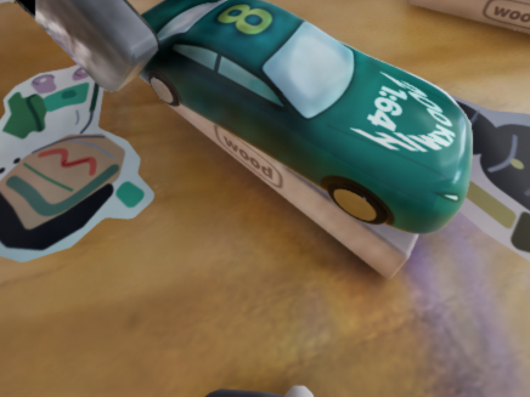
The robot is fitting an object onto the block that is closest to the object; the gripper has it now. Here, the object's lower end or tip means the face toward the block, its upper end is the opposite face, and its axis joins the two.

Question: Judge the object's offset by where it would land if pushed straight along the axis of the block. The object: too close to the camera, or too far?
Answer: Too close
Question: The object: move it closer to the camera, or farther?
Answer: Farther
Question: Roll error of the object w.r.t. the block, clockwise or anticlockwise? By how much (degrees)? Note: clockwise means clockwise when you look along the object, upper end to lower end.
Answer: anticlockwise, 6.0°
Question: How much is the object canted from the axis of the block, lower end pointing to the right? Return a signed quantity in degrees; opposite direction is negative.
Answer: -1.4
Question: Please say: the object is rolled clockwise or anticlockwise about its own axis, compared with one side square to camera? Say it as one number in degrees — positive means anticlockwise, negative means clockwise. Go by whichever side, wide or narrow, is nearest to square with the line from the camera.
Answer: -30.8
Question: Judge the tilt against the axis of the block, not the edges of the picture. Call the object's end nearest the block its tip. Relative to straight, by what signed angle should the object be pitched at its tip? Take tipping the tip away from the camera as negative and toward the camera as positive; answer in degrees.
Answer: -1.9°
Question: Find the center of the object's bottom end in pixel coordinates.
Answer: (275, 106)
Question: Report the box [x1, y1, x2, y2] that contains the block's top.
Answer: [144, 23, 453, 261]
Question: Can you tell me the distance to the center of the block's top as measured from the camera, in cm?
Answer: 8.1 cm
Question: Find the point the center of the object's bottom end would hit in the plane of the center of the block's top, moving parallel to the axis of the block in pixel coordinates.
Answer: (275, 123)
